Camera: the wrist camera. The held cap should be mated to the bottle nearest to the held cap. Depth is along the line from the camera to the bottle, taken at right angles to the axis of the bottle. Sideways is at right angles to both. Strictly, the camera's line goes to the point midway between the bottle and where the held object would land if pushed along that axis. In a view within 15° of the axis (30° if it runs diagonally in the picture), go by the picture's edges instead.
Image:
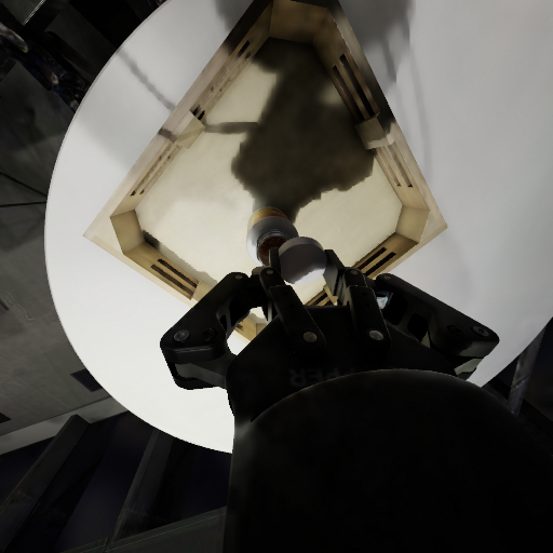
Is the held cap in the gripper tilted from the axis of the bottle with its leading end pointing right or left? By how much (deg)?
right, 7.9°
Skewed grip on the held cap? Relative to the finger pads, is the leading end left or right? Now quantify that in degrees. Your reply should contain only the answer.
0.0°
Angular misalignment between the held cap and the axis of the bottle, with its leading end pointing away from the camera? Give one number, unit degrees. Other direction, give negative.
-9.3
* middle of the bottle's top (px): (275, 253)
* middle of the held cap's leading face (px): (300, 258)
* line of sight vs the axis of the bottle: 21.2°
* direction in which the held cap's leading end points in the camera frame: [-0.04, -0.62, 0.78]
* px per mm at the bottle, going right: 1.1
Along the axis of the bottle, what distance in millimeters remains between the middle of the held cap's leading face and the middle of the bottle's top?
Hard to tell at this size: probably 10 to 30 mm. A closer look would settle it.
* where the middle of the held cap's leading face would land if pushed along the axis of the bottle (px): (295, 249)
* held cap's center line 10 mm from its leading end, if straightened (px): (302, 263)
